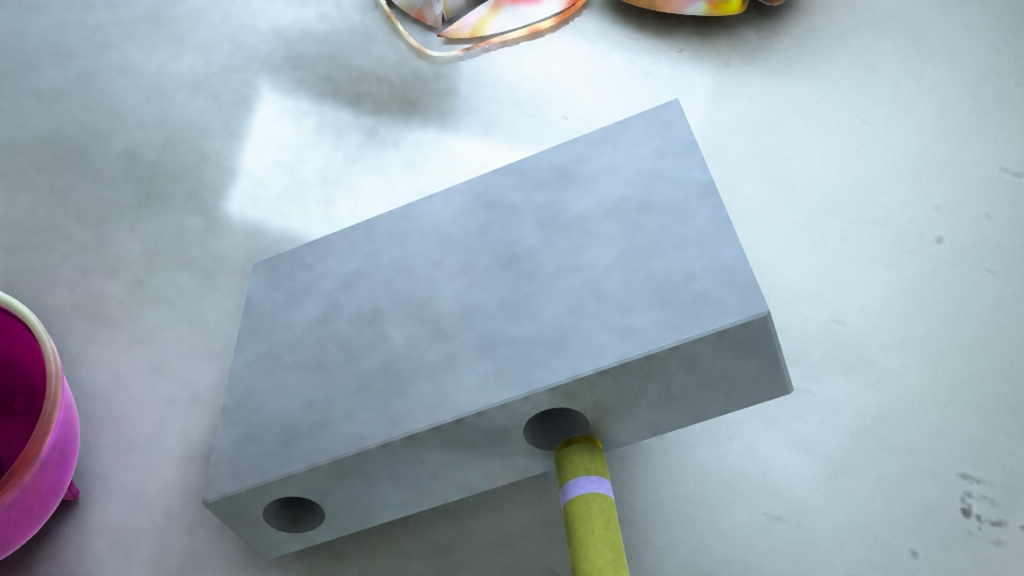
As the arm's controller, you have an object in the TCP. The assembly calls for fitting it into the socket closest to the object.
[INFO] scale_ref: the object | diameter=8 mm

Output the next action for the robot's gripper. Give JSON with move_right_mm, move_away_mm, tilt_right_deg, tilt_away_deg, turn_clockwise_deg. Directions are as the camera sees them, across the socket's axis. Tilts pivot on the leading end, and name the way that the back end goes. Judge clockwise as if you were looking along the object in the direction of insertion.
{"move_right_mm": -2.9, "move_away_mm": -4.8, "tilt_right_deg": -1, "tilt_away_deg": -2, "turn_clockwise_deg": 0}
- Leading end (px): (577, 448)
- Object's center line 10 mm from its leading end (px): (587, 501)
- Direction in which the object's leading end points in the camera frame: [-0.09, -0.67, 0.73]

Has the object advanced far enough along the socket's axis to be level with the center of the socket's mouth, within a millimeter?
Yes
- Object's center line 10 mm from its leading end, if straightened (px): (586, 499)
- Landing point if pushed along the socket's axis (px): (577, 446)
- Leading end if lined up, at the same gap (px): (556, 431)
